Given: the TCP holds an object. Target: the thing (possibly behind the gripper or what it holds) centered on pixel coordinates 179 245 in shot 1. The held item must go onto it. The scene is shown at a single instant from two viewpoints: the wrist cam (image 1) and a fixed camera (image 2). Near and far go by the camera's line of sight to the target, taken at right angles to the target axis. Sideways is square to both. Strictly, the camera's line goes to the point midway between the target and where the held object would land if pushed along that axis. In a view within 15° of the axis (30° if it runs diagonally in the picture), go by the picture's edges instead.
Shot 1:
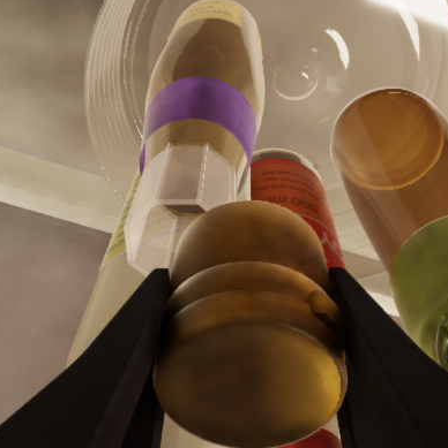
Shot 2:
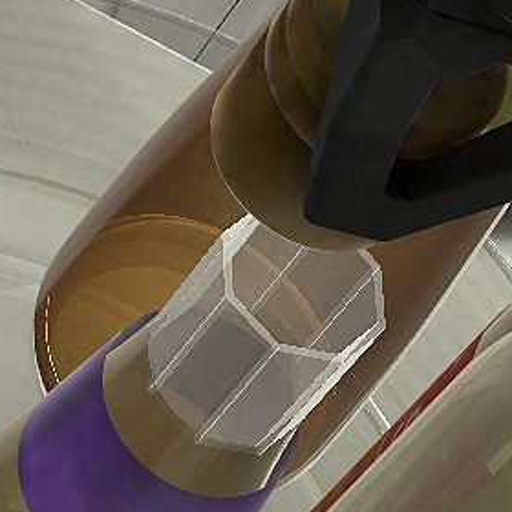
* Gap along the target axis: 7.9 mm
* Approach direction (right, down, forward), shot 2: [-0.41, 0.47, 0.78]
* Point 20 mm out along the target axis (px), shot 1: (168, 305)
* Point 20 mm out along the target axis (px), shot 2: (362, 212)
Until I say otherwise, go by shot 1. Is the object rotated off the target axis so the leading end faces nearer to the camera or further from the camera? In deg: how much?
0 deg
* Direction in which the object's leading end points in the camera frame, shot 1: [0.03, -0.41, 0.91]
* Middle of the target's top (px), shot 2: (304, 281)
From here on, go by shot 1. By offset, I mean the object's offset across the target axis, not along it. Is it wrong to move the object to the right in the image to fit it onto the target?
Yes
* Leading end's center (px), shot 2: (310, 157)
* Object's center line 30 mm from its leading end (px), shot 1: (249, 374)
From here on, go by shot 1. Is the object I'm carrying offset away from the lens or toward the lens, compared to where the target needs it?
It's offset toward the lens.
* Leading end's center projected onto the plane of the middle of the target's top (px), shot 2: (288, 184)
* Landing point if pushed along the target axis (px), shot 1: (249, 239)
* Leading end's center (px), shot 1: (249, 261)
